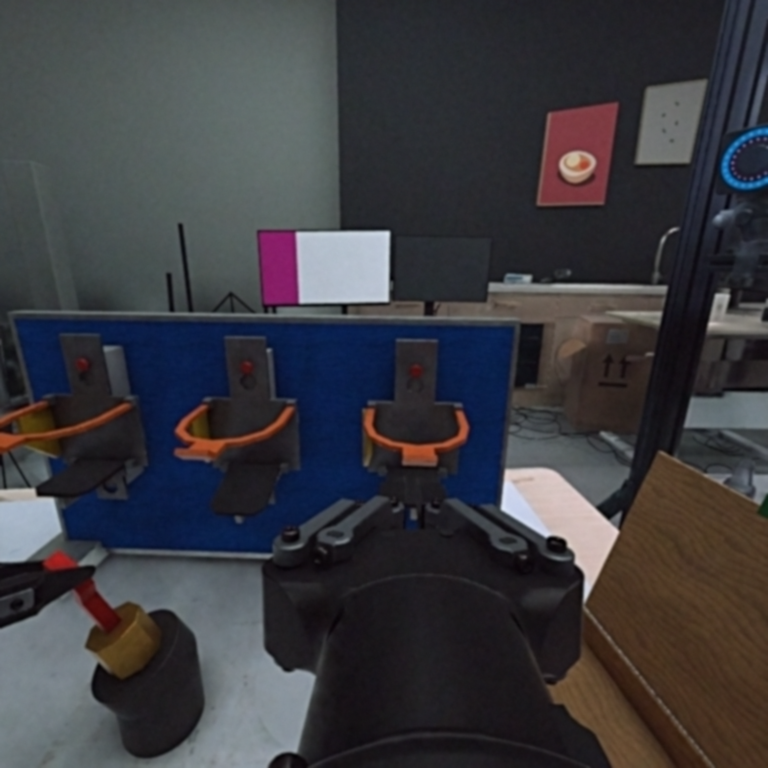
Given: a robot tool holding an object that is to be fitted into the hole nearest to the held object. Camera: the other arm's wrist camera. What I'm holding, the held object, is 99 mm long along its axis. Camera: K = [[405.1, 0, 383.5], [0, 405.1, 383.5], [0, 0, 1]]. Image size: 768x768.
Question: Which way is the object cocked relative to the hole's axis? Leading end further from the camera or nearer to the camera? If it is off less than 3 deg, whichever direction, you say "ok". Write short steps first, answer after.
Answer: Leading end at (137, 652)
50 mm back along its center line: (96, 607)
If it were straight, that would be at (91, 612)
The difference has a component of 0.6 px further from the camera
At about 0.83 px/mm, that's 0.6 / 0.83 = 0.7 mm
Its rear end leans asin(0.7 / 50) = 1° that way, so its leading end points nearer to the camera
=> ok
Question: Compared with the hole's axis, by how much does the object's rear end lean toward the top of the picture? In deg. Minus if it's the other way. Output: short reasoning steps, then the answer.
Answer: Leading end at (137, 652)
50 mm back along its center line: (96, 607)
If it were straight, that would be at (91, 612)
The difference has a component of 7.0 px toward the top of the picture
At about 2.06 px/mm, that's 7.0 / 2.06 = 3.4 mm
Its rear end leans asin(3.4 / 50) = 4° that way, so its leading end points toward the bottom of the picture
=> 4
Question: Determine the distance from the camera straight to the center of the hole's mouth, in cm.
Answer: 39.0 cm
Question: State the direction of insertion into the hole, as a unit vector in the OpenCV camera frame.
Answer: [0.30, 0.83, 0.48]
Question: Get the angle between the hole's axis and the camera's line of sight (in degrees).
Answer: 51 deg
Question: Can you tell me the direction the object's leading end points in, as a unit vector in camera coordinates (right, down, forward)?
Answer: [0.27, 0.86, 0.42]
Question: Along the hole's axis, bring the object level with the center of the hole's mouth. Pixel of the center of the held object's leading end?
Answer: (138, 653)
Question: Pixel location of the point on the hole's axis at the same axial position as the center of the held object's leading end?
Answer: (134, 650)
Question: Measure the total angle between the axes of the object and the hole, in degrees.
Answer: 4 deg
